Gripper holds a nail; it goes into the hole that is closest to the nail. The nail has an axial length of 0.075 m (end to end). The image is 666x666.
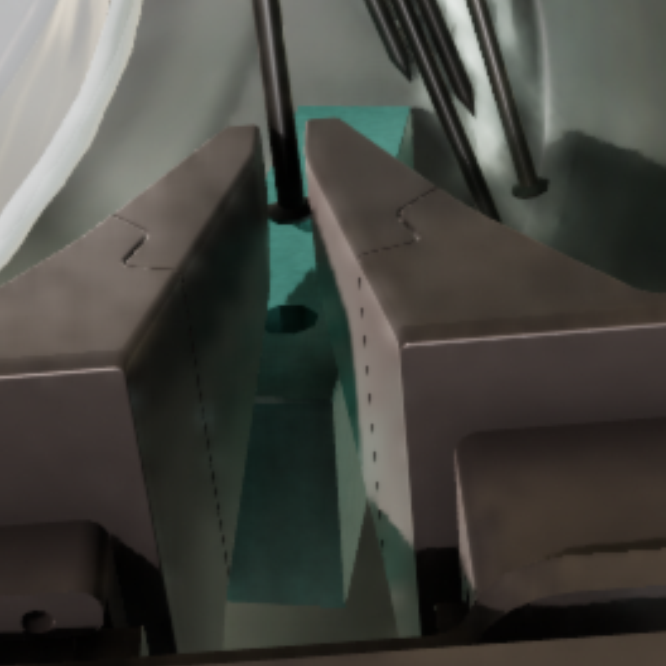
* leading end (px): [293, 215]
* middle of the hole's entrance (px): [286, 319]
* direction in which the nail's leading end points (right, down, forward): [0.12, 0.94, 0.33]
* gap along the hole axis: 13 mm
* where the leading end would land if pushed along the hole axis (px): [299, 312]

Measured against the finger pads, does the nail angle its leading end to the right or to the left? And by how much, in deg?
right, 1.4 degrees

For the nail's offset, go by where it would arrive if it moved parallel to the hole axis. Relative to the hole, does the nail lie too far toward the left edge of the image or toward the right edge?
It lies too far toward the right edge.

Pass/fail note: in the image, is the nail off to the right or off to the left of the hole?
Off to the right

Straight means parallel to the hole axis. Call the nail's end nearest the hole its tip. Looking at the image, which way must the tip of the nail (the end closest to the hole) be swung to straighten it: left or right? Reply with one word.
left

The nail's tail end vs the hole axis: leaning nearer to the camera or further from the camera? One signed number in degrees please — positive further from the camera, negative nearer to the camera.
-0.4

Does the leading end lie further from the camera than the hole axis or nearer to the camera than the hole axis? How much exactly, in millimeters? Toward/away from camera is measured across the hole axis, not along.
further, 2 mm

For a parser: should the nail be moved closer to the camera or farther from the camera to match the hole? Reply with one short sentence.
It should be moved closer to the camera.
